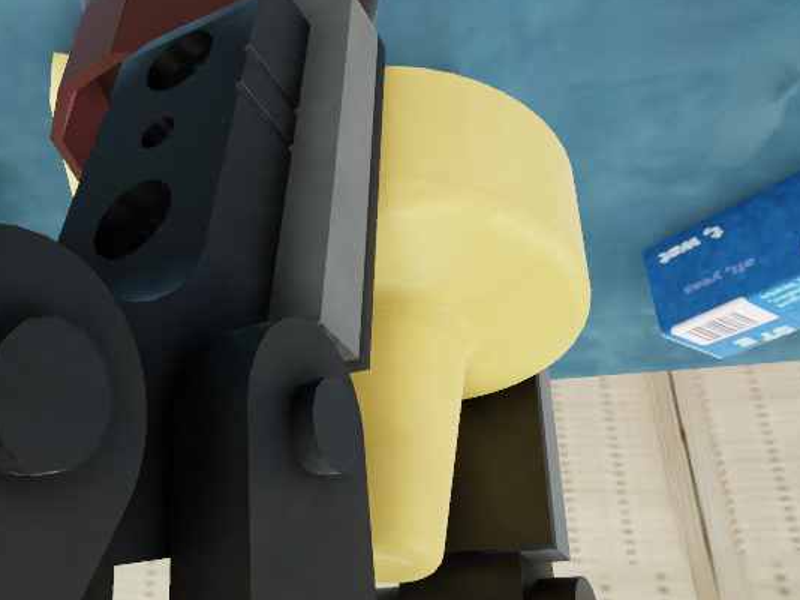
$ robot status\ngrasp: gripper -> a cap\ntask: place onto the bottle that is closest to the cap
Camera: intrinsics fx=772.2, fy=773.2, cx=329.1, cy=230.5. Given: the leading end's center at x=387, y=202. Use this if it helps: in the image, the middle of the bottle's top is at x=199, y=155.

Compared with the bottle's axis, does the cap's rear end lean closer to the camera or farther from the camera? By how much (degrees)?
Closer, 3 deg
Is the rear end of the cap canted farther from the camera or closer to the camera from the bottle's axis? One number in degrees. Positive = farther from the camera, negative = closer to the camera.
-3
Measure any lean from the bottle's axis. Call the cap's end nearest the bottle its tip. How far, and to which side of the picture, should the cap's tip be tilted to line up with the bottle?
2° to the left
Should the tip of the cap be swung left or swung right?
It should be swung left.
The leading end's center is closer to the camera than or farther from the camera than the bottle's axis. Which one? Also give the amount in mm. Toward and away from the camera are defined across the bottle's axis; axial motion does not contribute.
Closer, 3.2 mm
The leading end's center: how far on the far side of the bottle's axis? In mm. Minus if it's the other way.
-3.2
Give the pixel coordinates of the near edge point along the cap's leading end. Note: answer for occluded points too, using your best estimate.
x=423, y=65
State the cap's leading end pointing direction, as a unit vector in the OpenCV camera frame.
[0.07, -0.79, 0.60]
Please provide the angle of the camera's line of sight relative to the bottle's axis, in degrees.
52 deg
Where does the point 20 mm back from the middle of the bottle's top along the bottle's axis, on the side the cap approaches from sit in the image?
x=173, y=299
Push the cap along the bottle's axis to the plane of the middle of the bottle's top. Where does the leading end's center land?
x=388, y=156
